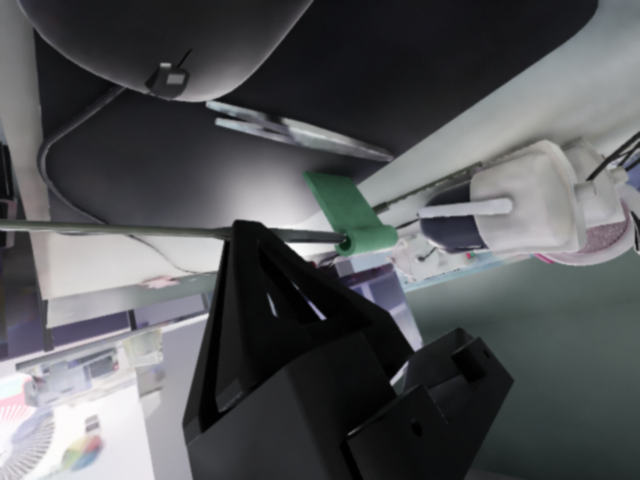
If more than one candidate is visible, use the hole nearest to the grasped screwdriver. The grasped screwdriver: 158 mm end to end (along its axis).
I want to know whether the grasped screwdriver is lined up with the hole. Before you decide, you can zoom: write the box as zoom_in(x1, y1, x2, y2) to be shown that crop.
zoom_in(300, 200, 400, 300)
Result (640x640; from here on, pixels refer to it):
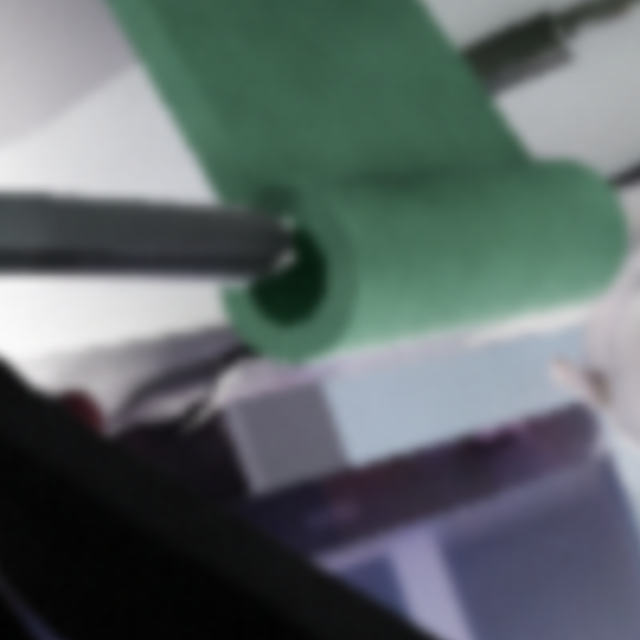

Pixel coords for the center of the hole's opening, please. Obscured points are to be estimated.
(285, 274)

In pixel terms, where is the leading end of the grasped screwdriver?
(273, 246)

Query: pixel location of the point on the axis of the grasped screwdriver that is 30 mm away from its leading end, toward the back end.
(76, 238)

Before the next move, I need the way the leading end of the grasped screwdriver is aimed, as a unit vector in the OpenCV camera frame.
[0.69, 0.02, 0.73]

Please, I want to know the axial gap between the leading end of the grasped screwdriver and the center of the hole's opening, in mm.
1.9 mm

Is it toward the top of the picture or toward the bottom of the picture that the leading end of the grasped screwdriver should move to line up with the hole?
Down

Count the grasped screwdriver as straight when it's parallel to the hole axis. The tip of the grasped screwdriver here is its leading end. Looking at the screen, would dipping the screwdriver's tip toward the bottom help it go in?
No
